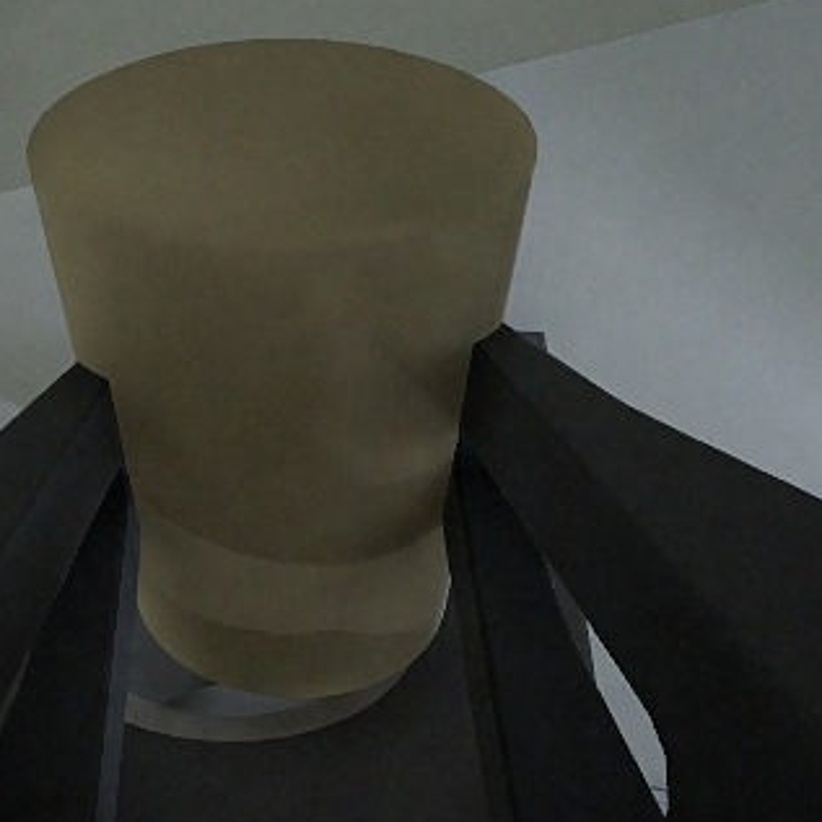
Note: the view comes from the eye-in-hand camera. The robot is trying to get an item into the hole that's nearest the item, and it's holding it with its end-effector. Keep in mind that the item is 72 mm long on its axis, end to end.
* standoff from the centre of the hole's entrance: 9.9 mm
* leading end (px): (289, 590)
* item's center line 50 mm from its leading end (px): (285, 318)

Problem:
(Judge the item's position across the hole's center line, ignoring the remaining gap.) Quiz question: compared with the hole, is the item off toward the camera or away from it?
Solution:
Toward it

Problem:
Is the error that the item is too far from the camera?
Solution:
No
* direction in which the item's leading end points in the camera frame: [0.04, 0.67, 0.75]
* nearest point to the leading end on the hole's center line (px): (228, 571)
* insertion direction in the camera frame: [0.05, 0.81, 0.58]

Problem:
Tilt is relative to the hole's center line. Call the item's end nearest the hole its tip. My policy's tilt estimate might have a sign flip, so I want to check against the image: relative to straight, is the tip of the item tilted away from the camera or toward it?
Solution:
The tip is tilted away from the camera.

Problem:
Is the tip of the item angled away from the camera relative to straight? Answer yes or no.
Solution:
yes
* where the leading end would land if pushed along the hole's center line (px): (290, 639)
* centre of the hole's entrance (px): (232, 619)
